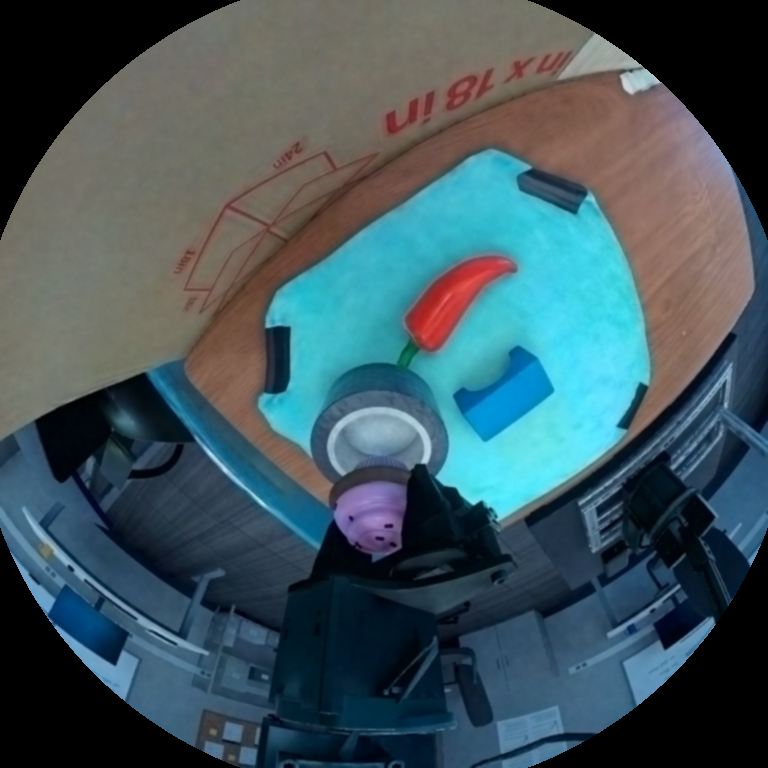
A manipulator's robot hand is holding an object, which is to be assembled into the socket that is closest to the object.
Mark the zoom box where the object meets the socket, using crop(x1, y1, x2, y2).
crop(260, 350, 500, 590)
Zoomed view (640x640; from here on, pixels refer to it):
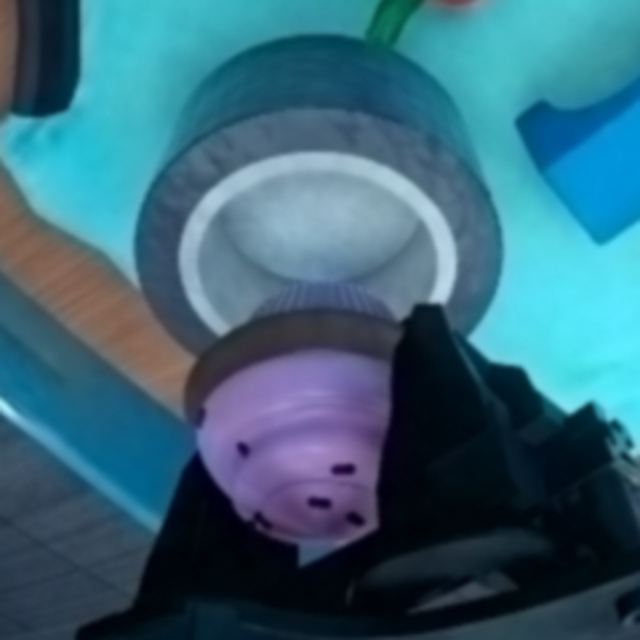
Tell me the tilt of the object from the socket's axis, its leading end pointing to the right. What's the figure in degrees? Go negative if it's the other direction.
0
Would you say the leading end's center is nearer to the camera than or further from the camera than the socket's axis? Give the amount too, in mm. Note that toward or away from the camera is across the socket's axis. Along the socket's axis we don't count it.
3.9 mm further
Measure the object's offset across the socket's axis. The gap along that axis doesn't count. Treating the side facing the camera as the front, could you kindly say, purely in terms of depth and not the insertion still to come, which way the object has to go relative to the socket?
Toward the front
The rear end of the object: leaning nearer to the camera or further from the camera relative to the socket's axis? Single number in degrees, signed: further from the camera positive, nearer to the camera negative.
-1
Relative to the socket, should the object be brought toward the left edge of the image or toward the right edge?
It should be brought toward the left edge.
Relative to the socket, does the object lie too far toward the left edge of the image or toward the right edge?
It lies too far toward the right edge.
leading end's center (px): [323, 333]
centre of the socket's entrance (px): [318, 273]
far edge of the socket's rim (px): [316, 359]
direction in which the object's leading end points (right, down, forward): [-0.01, -0.40, 0.92]
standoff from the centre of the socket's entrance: 15.4 mm
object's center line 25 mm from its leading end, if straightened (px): [321, 423]
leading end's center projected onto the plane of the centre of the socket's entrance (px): [323, 287]
